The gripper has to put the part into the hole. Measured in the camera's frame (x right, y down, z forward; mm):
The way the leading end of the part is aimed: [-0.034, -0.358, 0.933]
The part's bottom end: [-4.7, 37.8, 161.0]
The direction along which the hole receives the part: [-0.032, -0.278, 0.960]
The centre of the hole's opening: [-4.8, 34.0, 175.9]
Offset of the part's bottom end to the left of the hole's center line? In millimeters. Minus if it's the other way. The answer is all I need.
0.4
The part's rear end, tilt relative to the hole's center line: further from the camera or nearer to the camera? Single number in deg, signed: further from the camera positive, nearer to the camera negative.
5
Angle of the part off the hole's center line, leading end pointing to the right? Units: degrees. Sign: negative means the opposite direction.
0
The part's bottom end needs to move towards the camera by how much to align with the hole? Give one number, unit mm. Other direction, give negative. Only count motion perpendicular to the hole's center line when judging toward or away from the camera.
-0.5
